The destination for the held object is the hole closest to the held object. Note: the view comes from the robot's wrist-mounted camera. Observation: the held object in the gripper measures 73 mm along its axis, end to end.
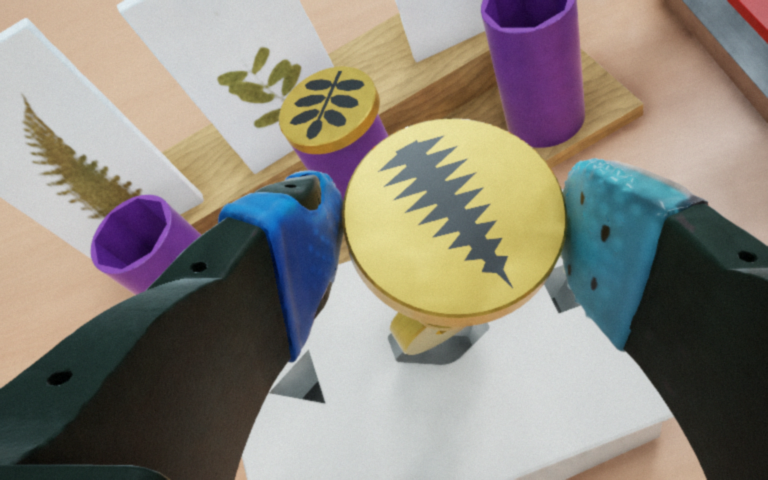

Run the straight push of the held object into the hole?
Yes. It's lined up and straight, so slide it straight in.
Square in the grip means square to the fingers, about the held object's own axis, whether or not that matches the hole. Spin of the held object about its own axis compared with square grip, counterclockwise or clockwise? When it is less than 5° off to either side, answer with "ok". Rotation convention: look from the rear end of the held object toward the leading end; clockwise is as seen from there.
counterclockwise
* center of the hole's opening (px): (438, 332)
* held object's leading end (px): (439, 328)
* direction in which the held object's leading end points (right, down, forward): [0.05, 0.42, 0.91]
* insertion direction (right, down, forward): [0.03, 0.42, 0.91]
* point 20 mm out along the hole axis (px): (442, 310)
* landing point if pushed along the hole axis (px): (438, 332)
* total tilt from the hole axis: 1°
